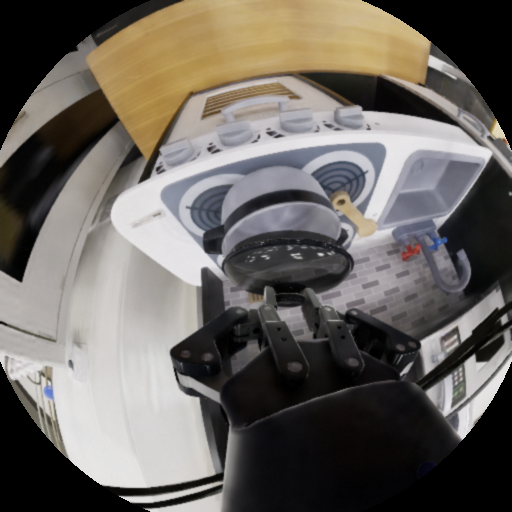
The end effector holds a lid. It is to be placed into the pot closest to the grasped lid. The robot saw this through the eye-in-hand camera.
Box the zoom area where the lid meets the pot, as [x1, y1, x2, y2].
[140, 140, 370, 370]
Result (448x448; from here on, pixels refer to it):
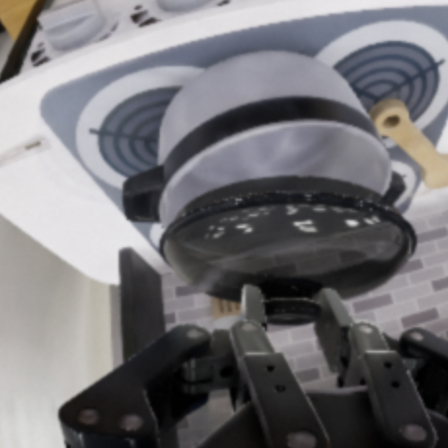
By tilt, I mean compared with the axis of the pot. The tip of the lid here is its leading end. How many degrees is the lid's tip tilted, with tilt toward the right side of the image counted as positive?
11°
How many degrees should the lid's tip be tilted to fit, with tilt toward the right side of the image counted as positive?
-11°
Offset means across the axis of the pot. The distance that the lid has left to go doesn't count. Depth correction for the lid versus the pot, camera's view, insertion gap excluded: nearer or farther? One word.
farther
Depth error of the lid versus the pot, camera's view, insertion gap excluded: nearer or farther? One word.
nearer
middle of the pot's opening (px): (280, 207)
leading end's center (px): (287, 239)
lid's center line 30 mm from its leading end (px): (288, 300)
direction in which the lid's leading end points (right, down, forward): [0.05, -0.90, 0.44]
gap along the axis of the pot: 22 mm
